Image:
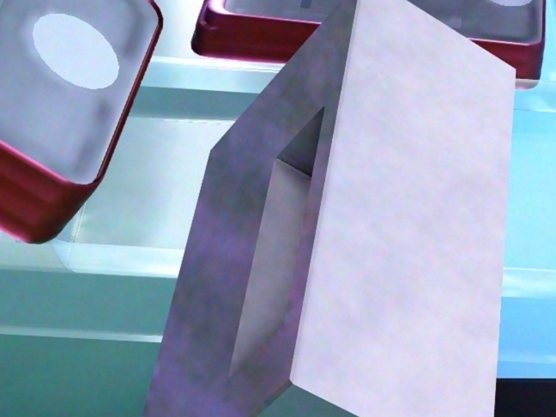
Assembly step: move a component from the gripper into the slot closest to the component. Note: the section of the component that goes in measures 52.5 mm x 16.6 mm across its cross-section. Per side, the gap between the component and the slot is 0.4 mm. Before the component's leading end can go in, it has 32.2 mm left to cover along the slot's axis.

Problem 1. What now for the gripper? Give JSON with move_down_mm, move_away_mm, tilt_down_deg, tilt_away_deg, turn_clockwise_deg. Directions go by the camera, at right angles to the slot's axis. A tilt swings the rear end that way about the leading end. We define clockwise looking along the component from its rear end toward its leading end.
{"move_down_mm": 2.6, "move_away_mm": -6.0, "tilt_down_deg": 3, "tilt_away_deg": -2, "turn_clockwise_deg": 2}
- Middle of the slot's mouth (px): [278, 235]
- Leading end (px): [113, 128]
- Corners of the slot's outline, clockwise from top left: [325, 103], [283, 326], [227, 380], [274, 158]
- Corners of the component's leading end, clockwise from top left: [170, 15], [100, 192], [49, 252], [123, 73]
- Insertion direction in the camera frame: [0.81, 0.45, 0.39]
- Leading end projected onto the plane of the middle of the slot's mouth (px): [276, 217]
